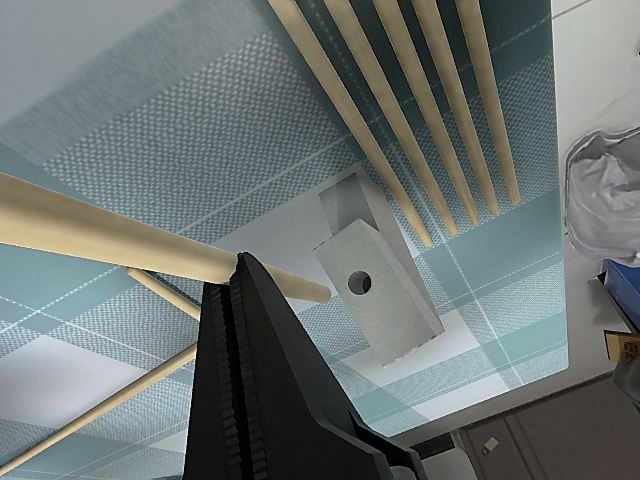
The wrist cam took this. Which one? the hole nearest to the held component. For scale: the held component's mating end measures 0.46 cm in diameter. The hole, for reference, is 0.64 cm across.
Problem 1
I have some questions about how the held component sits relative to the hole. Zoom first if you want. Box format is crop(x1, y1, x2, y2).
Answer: crop(290, 230, 440, 380)
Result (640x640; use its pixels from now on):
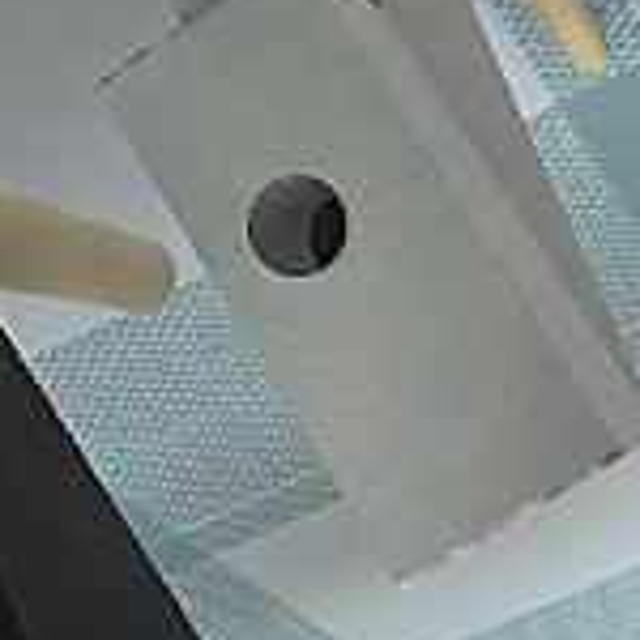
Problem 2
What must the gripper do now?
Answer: Tilt the held component's rear end 4° down in the image, pivoting on its leading end. Move the held component 4.4 mm right and 3.5 mm up in the image. Then push it straight in.
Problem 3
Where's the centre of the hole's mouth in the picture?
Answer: (296, 225)
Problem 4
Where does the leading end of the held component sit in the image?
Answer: (145, 276)
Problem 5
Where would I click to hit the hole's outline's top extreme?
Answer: (296, 173)
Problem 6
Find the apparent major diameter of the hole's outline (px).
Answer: 104 px
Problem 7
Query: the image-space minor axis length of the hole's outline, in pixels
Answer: 100 px
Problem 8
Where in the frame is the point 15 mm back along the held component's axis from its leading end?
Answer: (43, 249)
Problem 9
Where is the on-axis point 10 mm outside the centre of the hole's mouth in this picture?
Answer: (255, 217)
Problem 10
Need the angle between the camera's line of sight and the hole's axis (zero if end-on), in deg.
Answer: 14°
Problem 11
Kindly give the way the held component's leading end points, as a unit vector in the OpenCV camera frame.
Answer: [0.34, 0.19, 0.92]
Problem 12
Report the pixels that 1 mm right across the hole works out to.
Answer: 15.7
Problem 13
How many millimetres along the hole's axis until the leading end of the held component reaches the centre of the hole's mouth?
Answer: Unclear when looking along the axis: probably 13 to 27 mm. A look from the side would help.
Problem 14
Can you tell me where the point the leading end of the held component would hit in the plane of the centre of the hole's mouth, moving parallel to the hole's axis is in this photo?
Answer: (228, 283)
